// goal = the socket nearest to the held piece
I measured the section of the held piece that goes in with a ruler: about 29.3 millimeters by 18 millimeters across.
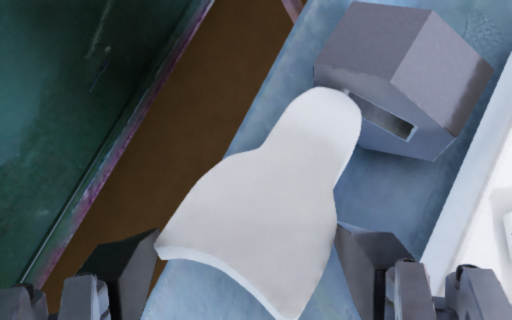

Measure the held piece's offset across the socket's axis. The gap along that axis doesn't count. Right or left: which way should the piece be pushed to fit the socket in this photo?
It should be pushed to the right.
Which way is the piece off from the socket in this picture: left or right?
left
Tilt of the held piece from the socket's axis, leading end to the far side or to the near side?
far side
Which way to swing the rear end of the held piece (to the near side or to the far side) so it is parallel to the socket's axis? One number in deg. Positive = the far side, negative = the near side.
+11
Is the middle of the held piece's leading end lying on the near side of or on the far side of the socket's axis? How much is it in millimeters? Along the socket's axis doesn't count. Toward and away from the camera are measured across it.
far side, 0.8 mm
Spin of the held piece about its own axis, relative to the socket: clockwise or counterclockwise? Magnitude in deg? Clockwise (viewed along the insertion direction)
counterclockwise, 1 deg
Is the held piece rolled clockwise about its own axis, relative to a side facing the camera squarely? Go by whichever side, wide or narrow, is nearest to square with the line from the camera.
no
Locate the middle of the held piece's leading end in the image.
[339, 102]
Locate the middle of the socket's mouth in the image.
[376, 115]
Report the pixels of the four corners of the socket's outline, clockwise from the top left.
[344, 88], [415, 126], [405, 140], [341, 105]
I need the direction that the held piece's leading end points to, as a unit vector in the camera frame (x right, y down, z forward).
[0.53, -0.77, 0.35]
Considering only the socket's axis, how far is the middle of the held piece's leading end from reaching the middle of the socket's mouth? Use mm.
2.8 mm
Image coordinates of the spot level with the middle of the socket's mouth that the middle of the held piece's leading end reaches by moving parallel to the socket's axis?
[342, 97]
